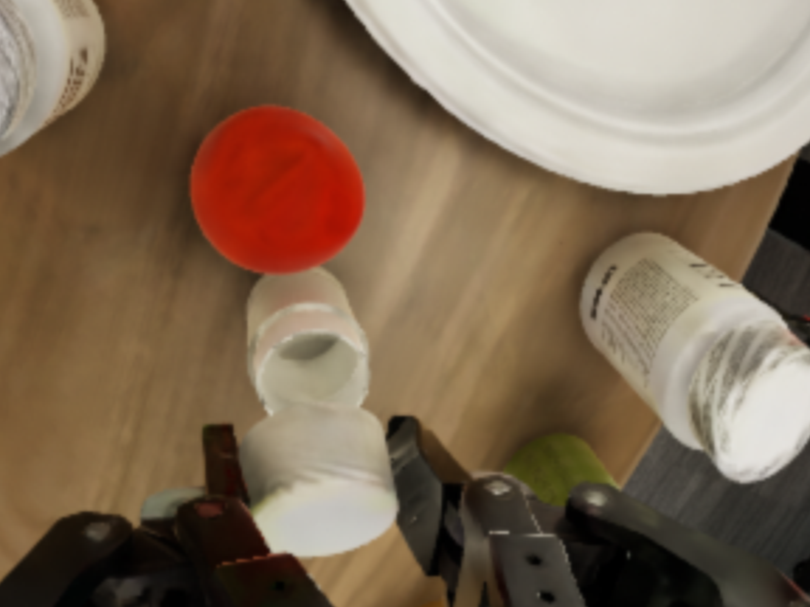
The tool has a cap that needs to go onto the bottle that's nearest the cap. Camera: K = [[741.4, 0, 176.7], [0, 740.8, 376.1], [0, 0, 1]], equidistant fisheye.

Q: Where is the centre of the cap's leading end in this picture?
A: [311, 447]

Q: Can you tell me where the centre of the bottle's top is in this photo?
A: [313, 382]

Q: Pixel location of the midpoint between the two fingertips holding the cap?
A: [306, 454]

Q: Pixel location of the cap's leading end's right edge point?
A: [384, 433]

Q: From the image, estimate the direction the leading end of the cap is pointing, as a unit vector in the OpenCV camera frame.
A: [-0.03, -0.76, 0.64]

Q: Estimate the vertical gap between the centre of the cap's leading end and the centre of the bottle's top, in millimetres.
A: 28.8

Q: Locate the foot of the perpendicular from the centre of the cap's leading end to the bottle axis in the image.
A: [325, 444]

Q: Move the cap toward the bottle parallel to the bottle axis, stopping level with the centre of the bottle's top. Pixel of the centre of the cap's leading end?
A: [301, 384]

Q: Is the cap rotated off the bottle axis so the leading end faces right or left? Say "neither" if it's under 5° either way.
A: neither

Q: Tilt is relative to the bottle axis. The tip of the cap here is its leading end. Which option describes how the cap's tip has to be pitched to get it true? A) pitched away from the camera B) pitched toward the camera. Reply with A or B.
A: A

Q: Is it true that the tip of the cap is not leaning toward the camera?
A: No
